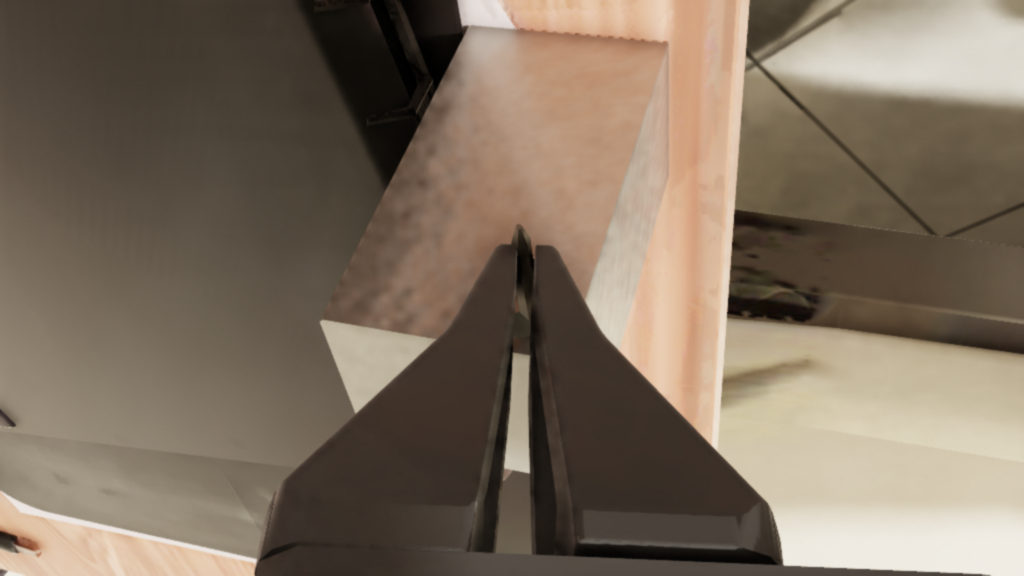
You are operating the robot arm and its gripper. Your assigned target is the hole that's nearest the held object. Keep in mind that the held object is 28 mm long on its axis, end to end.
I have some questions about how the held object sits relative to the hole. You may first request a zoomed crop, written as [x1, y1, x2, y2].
[470, 110, 740, 380]
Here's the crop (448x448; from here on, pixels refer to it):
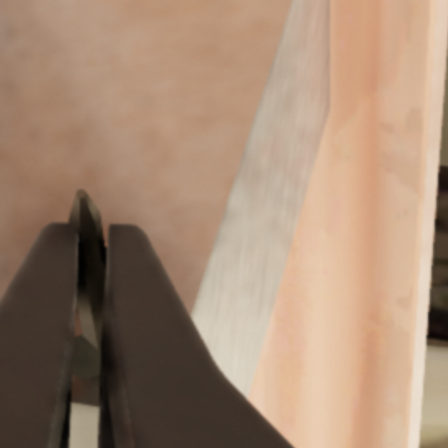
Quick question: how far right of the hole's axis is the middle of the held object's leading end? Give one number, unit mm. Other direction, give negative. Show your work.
Leading end at (104, 330), hole at (89, 355)
Gap along the axis ≈ 1.5 mm
Pushed straight in, it lands at (105, 340)
Its miss has a component of 18.5 px right
Scale that way ≈ 9.62 px/mm
Offset = 18.5 / 9.62 = 1.9 mm
=> 1.9
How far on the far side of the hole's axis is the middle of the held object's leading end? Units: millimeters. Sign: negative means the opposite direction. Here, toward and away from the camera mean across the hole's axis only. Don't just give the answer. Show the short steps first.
Leading end at (104, 330), hole at (89, 355)
Gap along the axis ≈ 1.5 mm
Pushed straight in, it lands at (105, 340)
Its miss has a component of 12.5 px farther from the camera
Scale that way ≈ 7.48 px/mm
Offset = 12.5 / 7.48 = 1.7 mm
=> 1.7
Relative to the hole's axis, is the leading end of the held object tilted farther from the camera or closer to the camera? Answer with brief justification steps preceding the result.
If it were straight, the held object would be seen about 39° from end-on
It's seen about 27° from end-on
Its rear end leans 39 - 27 = 12° closer to the camera, so its leading end points farther from the camera
=> Farther
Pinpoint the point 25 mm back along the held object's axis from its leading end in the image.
(83, 210)
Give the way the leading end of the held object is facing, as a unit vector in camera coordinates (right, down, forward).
[0.09, 0.46, 0.88]
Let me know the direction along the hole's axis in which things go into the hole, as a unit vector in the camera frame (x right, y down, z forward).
[0.11, 0.64, 0.76]
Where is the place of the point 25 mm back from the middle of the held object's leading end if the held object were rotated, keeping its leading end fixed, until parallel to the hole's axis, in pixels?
(78, 162)
